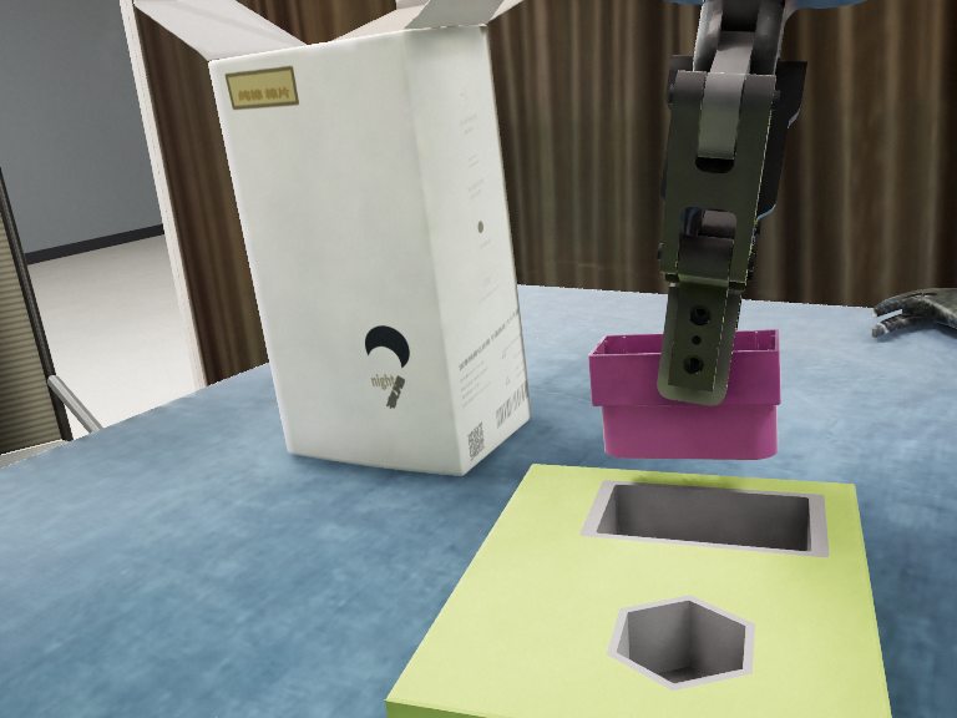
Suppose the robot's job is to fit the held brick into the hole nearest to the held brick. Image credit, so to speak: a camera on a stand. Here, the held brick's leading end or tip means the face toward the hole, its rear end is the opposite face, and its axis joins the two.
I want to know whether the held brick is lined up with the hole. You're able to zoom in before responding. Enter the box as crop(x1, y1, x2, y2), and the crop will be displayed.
crop(507, 268, 957, 718)
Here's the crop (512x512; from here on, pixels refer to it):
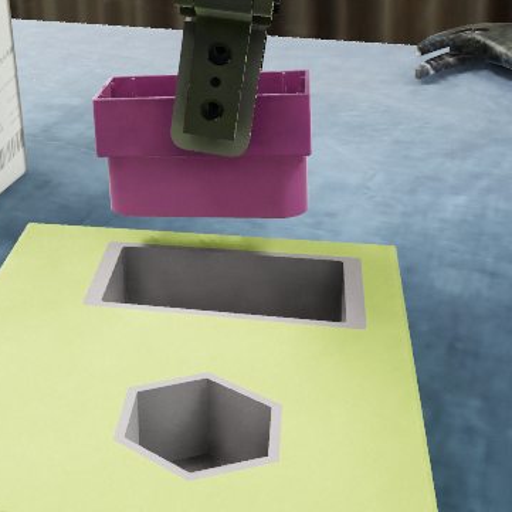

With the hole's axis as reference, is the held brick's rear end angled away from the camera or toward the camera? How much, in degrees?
Away, 4°

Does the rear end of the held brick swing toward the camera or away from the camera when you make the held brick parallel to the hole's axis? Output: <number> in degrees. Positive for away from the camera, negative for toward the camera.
-4

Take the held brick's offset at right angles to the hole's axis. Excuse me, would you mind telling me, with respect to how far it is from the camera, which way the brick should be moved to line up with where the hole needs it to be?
Nearer the camera

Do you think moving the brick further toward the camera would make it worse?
No

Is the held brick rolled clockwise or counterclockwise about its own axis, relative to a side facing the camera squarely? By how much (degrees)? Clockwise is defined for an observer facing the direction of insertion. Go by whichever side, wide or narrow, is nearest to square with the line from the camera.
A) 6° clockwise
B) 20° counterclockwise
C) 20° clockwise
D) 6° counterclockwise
A

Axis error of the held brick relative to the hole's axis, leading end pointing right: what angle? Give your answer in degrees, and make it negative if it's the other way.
2
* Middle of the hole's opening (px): (224, 280)
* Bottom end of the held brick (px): (208, 202)
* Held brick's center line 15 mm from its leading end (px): (205, 156)
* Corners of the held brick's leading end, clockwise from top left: (122, 187), (308, 187), (308, 219), (106, 216)
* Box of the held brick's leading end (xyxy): [106, 187, 308, 219]
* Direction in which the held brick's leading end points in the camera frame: [0.11, 0.97, 0.23]
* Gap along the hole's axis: 18.1 mm
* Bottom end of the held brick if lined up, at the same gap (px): (223, 225)
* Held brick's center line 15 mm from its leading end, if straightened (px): (207, 157)
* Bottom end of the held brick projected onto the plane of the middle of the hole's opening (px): (209, 254)
